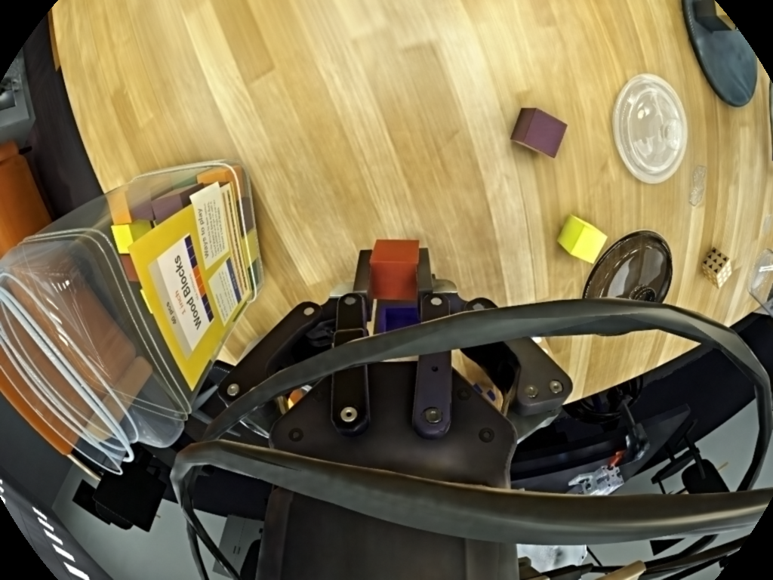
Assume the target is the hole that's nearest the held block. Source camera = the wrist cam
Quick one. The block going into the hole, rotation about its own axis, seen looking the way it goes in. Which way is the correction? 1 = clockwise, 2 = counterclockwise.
2
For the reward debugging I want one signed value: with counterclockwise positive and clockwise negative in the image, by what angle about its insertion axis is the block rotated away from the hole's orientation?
-5°
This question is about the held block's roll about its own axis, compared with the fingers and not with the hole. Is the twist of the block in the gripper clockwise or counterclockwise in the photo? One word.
clockwise
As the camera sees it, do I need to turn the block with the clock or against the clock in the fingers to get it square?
against
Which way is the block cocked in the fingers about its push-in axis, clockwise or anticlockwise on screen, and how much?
clockwise, 5°
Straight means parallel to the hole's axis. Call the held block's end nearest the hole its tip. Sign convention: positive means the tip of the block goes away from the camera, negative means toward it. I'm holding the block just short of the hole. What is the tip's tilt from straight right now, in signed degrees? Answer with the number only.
4
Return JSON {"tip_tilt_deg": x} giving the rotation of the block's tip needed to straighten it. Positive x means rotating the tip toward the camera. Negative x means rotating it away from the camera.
{"tip_tilt_deg": 4}
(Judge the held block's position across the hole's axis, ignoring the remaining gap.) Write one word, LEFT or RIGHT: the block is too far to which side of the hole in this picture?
LEFT
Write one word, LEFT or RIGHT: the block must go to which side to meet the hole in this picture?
RIGHT
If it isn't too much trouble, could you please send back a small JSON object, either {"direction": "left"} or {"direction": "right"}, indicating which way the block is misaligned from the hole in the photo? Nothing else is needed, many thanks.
{"direction": "left"}
